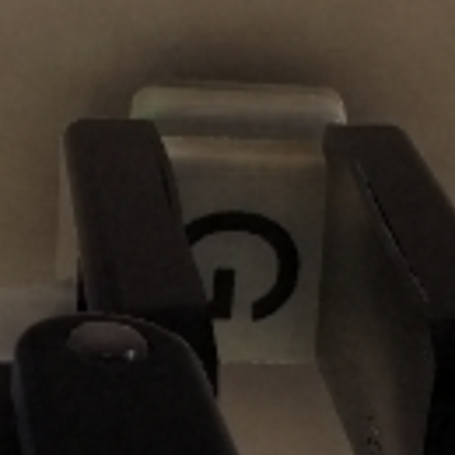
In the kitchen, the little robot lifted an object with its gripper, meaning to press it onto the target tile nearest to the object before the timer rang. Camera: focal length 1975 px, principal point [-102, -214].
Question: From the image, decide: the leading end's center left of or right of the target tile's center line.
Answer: Left
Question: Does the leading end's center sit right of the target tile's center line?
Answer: No
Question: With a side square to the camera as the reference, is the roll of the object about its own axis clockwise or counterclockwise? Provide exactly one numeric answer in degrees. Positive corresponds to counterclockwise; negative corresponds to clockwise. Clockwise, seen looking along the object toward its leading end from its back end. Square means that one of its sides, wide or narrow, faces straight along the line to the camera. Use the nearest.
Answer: -19.8
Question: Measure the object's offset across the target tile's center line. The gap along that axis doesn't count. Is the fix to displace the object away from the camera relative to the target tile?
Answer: Yes
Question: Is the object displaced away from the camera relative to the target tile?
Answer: No
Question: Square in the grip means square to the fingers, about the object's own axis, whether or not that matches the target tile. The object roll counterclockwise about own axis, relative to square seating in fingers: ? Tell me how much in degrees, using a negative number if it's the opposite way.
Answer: -1.3
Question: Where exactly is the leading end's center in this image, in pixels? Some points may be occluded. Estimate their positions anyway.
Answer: [216, 237]
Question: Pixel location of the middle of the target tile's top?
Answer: [235, 208]
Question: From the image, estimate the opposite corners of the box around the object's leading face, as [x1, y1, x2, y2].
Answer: [100, 133, 335, 338]
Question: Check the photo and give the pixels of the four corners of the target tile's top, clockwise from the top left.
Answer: [134, 105], [350, 116], [333, 310], [122, 298]
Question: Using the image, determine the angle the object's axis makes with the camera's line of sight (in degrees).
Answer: 29.2°
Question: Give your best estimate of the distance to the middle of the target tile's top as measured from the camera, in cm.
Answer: 18.8 cm
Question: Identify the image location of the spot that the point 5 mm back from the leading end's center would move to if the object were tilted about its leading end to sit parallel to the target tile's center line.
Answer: [222, 264]
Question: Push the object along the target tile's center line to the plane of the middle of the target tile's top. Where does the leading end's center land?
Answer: [208, 197]
